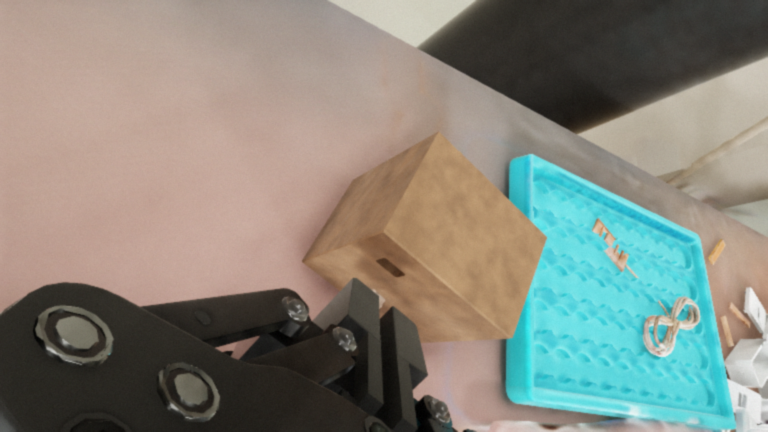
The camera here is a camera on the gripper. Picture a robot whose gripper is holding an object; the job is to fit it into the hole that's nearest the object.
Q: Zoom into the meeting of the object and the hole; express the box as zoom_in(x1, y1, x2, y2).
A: zoom_in(340, 230, 440, 330)
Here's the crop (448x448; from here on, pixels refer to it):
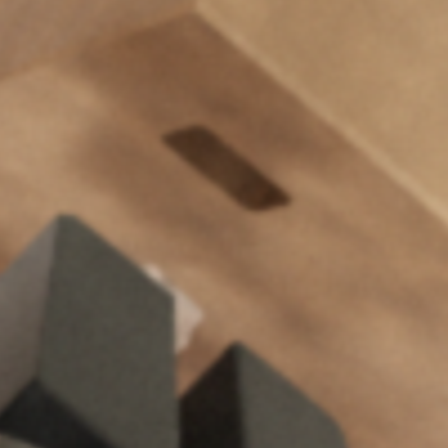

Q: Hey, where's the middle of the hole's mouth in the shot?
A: (226, 169)

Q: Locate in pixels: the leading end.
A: (172, 288)

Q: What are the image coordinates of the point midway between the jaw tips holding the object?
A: (101, 394)

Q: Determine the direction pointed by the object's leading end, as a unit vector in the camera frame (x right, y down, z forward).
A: [0.50, -0.70, 0.50]

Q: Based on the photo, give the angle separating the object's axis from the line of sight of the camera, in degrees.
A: 67 degrees

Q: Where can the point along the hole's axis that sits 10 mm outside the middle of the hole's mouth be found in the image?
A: (145, 324)

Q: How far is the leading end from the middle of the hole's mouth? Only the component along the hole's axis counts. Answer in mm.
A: 7.5 mm

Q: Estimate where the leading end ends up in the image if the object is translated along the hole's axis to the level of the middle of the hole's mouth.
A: (233, 173)

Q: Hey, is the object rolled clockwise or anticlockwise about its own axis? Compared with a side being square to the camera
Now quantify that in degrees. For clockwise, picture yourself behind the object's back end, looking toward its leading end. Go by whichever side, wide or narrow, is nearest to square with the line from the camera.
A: Clockwise, 25 degrees

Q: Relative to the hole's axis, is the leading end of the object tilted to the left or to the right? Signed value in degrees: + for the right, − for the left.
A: +5

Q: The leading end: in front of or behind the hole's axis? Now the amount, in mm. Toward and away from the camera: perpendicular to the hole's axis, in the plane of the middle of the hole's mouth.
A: 0.0 mm

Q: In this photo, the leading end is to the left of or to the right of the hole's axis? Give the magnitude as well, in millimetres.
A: Right, 0.4 mm
